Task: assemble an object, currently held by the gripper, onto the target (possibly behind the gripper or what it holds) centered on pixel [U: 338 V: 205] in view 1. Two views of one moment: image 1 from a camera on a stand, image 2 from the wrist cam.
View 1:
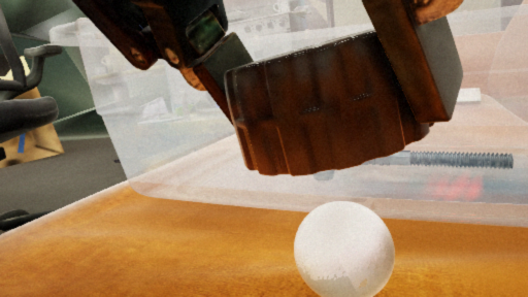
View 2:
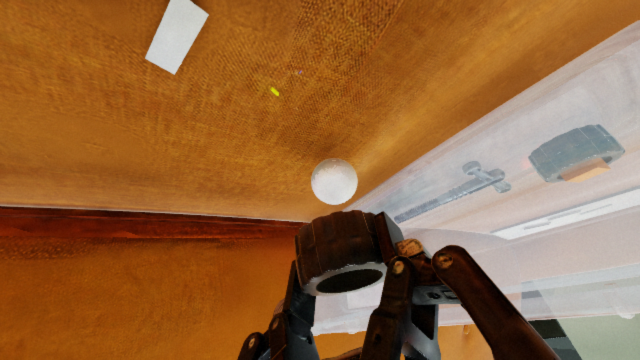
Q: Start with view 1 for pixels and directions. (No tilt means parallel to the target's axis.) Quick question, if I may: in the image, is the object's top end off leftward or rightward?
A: It is off 7.4° leftward.
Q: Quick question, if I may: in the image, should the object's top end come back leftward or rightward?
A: It should come back 7.4° rightward.
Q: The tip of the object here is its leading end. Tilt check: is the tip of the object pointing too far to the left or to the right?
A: right
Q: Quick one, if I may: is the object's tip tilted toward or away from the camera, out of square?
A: Away
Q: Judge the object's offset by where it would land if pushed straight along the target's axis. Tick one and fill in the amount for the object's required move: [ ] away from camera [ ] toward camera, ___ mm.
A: Away from camera, 7 mm
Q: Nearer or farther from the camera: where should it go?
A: farther
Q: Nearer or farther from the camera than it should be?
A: nearer
